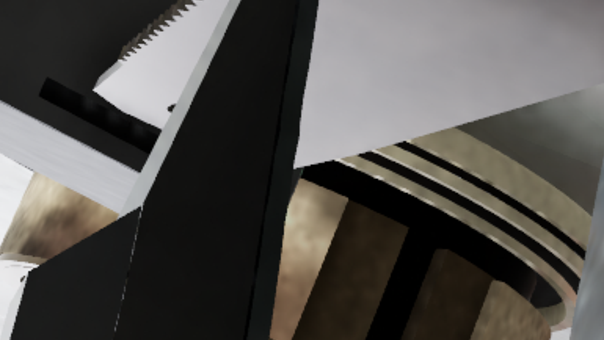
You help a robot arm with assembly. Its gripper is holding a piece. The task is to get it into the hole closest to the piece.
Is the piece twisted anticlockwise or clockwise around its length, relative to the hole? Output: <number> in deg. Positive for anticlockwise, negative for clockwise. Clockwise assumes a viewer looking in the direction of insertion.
1

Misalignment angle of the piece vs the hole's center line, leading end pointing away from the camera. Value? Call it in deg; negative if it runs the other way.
12

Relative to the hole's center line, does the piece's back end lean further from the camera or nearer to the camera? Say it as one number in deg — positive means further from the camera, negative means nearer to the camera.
-12

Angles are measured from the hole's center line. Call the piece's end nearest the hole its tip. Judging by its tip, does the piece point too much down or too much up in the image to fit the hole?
down

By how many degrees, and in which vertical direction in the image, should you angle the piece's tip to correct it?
4° up

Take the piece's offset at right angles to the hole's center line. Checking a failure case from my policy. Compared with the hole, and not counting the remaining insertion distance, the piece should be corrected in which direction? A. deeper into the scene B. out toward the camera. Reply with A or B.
B

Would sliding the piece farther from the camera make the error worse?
Yes

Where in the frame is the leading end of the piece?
(178, 129)

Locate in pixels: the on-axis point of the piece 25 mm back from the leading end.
(222, 107)

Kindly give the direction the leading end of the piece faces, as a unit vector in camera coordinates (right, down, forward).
[-0.23, 0.15, 0.96]

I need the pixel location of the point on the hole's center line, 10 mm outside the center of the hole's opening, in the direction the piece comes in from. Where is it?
(164, 128)

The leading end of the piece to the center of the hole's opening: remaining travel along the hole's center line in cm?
0.47 cm

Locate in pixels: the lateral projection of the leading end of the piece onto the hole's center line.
(146, 131)

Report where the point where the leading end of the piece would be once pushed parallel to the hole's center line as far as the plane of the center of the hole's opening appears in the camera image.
(163, 131)
